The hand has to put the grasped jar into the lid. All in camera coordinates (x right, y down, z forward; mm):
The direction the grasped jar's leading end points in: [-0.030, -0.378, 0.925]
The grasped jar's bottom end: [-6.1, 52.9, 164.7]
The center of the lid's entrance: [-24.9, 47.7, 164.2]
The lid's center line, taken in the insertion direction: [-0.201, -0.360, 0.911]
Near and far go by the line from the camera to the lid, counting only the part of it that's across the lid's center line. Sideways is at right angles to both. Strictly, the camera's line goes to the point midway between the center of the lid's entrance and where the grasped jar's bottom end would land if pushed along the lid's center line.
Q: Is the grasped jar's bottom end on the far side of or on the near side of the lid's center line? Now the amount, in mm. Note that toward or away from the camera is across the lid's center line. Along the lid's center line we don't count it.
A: far side, 7.0 mm
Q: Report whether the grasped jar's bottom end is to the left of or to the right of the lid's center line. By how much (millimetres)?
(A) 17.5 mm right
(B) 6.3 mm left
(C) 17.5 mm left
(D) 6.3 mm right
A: A
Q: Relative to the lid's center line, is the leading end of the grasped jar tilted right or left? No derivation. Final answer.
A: right
